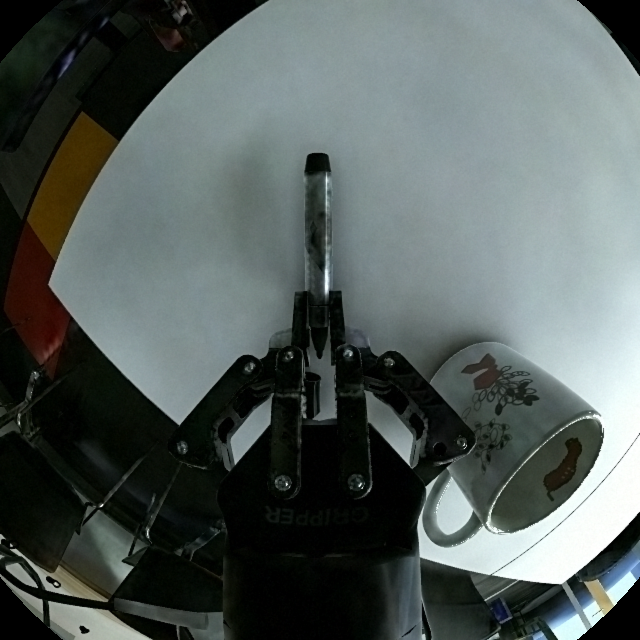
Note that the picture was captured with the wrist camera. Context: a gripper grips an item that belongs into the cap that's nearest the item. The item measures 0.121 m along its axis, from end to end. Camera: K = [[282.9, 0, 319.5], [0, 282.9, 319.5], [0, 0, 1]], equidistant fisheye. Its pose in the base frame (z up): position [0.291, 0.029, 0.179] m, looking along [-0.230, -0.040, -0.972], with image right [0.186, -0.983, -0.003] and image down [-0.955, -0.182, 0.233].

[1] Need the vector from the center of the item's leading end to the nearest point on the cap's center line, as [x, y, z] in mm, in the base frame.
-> [-0.1, 3.9, -4.4]
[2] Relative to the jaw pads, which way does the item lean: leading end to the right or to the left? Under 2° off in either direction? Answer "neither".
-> neither
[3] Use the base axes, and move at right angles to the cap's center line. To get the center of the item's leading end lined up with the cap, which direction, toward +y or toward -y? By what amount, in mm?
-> 3.9 mm +y
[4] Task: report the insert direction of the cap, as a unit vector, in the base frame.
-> [-1.00, 0.00, 0.02]
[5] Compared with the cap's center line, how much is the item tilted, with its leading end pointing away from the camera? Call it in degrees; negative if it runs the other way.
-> 7
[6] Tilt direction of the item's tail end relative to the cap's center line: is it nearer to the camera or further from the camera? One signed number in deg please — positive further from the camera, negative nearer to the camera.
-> -7
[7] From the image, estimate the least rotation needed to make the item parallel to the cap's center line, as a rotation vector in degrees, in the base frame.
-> [0, 6, -11]
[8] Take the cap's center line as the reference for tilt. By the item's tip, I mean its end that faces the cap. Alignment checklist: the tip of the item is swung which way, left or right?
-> right
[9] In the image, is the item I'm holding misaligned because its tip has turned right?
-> Yes
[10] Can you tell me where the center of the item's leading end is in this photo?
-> (319, 359)
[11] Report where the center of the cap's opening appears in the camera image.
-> (309, 376)
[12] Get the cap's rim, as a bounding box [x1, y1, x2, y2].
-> [299, 372, 319, 381]
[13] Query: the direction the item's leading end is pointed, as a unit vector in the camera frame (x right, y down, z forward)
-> [0.01, 0.95, 0.32]
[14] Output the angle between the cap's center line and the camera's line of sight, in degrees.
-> 66
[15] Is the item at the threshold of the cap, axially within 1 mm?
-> no
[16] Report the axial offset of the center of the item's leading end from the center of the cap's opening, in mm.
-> 14.8
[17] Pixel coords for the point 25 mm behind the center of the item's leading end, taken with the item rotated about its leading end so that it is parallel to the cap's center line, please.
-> (327, 320)
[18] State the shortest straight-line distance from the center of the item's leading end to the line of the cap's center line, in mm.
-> 5.9
